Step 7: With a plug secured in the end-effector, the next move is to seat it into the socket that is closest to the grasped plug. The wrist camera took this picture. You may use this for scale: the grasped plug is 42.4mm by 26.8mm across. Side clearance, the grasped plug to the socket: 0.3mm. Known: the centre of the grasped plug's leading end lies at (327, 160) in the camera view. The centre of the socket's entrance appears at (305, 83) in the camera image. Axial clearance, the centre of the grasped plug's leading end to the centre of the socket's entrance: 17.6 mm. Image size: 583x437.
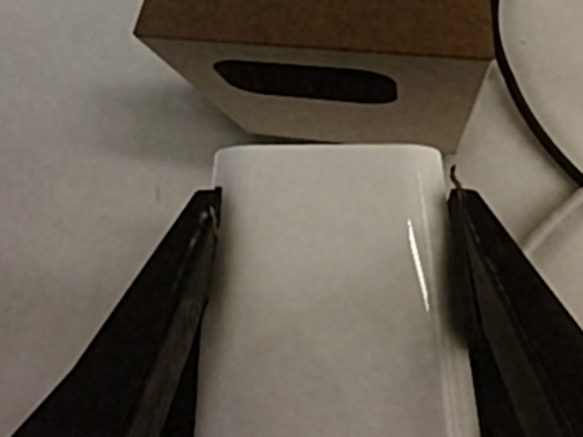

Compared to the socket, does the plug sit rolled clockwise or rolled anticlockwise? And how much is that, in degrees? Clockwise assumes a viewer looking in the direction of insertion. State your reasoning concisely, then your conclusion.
Across its leading end, its midline runs from (222, 161) to (436, 159)
Matched to the socket, that would run from (224, 162) to (437, 157)
So it's rolled about 4° clockwise
Answer: 4° clockwise
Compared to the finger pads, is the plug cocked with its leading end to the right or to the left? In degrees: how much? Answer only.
0°
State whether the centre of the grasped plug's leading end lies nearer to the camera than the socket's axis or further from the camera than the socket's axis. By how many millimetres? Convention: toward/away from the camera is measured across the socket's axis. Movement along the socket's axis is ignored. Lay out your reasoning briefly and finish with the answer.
Leading end at (327, 160), socket at (305, 83)
Gap along the axis ≈ 17.6 mm
Pushed straight in, it lands at (335, 71)
Its miss has a component of 16.1 px nearer to the camera
Scale that way ≈ 1.26 px/mm
Offset = 16.1 / 1.26 = 12.8 mm
Answer: 12.8 mm nearer
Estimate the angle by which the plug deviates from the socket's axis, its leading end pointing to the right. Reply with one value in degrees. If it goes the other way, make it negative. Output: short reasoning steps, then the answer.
Leading end at (327, 160)
30 mm back along its center line: (331, 365)
If it were straight, that would be at (309, 361)
The difference has a component of 21.8 px to the right
At about 6.2 px/mm, that's 21.8 / 6.2 = 3.5 mm
Its tail end leans asin(3.5 / 30) = 7° that way, so its leading end points to the left
Answer: -7
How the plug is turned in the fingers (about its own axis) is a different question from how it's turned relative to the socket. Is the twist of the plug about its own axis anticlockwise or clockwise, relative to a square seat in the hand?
Anticlockwise
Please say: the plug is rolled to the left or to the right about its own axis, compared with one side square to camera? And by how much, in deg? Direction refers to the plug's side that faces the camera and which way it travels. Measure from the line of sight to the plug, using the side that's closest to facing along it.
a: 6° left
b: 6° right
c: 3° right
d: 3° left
d
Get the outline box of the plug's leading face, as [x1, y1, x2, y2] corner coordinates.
[216, 143, 439, 173]
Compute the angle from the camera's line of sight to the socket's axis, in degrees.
75
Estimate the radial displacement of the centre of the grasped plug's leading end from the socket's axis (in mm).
14.3
